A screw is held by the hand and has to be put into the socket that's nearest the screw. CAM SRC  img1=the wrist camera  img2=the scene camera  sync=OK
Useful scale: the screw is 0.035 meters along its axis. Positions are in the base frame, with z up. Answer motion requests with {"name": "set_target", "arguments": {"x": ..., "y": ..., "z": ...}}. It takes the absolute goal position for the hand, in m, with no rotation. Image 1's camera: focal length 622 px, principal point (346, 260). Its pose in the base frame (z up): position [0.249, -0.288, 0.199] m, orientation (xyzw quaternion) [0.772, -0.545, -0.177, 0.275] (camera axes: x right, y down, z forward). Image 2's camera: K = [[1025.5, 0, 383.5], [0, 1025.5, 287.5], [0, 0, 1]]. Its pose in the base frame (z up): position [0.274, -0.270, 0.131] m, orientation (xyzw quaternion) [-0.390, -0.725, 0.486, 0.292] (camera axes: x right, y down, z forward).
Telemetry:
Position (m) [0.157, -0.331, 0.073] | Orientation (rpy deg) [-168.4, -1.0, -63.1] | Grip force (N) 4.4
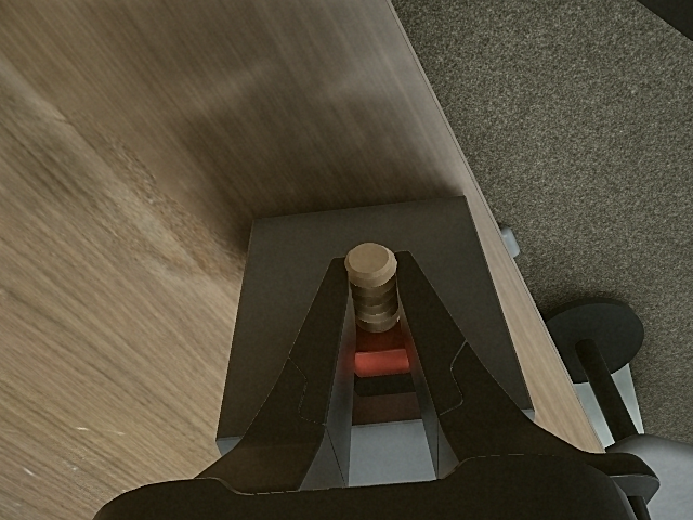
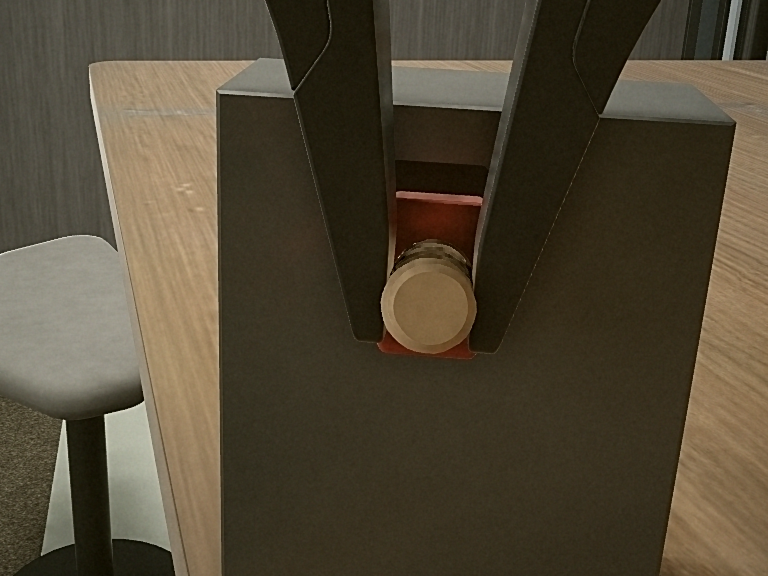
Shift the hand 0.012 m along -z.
{"name": "set_target", "arguments": {"x": 0.157, "y": -0.331, "z": 0.061}}
